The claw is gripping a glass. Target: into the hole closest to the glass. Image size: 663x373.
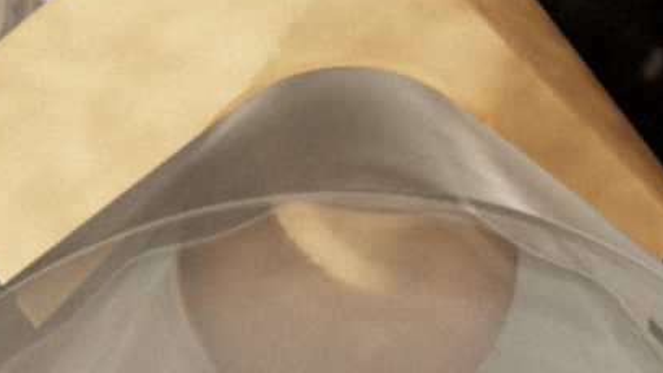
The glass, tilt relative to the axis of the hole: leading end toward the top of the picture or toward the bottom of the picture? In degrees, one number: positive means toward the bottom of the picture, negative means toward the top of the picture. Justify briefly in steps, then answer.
Leading end at (348, 250)
50 mm back along its center line: (347, 328)
If it were straight, that would be at (342, 263)
The difference has a component of 65.2 px toward the bottom of the picture
At about 8.06 px/mm, that's 65.2 / 8.06 = 8.1 mm
Its tail end leans asin(8.1 / 50) = 9° that way, so its leading end points toward the top of the picture
So: -9
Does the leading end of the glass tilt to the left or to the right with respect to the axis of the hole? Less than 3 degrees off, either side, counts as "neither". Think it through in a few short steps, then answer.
Leading end at (348, 250)
50 mm back along its center line: (347, 328)
If it were straight, that would be at (342, 263)
The difference has a component of 5.1 px to the right
At about 7.55 px/mm, that's 5.1 / 7.55 = 0.7 mm
Its tail end leans asin(0.7 / 50) = 1° that way, so its leading end points to the left
So: neither
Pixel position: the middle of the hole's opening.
(350, 249)
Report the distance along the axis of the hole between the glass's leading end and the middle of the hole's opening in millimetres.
Hard to tell when looking along the axis: roughly 3 to 24 mm. A look from the side would help.
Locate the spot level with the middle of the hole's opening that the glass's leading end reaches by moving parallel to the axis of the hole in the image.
(348, 248)
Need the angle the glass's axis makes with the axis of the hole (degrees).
9
